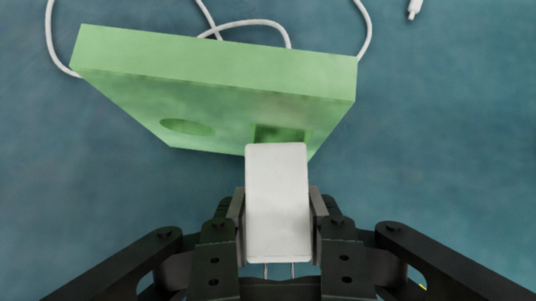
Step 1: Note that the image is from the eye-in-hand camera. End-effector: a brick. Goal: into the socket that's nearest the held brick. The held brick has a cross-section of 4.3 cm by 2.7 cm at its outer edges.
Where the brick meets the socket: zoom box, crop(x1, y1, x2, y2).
crop(120, 31, 390, 301)
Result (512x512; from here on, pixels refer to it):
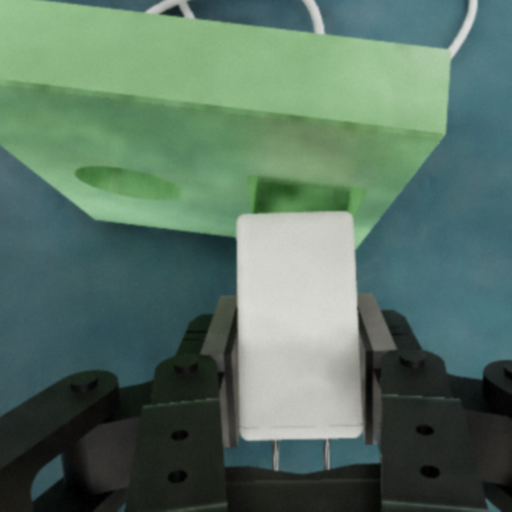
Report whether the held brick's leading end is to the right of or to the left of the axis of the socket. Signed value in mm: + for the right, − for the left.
-2
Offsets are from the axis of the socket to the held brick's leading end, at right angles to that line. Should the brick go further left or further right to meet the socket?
right
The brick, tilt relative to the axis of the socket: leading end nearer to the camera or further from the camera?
Nearer
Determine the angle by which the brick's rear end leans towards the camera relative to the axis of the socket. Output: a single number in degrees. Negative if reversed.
-4
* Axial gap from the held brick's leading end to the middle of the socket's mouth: 6 mm
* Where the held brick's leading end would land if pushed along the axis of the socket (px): (296, 203)
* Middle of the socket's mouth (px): (302, 206)
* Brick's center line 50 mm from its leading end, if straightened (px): (269, 422)
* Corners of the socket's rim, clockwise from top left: (246, 173), (369, 189), (345, 230), (252, 218)
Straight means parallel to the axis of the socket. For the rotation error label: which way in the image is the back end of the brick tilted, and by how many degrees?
Right, 9°
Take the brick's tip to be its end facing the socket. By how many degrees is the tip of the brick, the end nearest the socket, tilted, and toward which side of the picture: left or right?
9° to the left
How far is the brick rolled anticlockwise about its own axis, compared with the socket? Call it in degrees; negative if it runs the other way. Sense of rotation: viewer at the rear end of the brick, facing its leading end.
2
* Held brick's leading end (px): (294, 225)
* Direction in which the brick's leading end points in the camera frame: [-0.03, -0.99, 0.15]
